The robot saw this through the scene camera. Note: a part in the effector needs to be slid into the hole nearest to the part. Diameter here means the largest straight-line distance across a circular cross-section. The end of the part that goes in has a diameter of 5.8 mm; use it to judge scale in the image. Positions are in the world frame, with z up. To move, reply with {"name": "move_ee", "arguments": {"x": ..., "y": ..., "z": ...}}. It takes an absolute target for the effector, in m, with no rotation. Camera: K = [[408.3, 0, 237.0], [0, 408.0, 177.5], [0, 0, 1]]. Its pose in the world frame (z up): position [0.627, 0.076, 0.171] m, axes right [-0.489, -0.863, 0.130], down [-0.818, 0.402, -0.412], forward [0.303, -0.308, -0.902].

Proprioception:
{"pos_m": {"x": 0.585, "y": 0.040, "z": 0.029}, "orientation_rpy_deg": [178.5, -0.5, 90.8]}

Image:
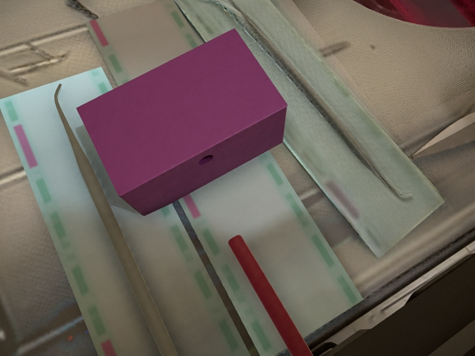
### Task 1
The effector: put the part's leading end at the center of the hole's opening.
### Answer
{"name": "move_ee", "arguments": {"x": 0.617, "y": 0.034, "z": 0.029}}
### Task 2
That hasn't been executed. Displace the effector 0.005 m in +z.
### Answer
{"name": "move_ee", "arguments": {"x": 0.585, "y": 0.040, "z": 0.034}}
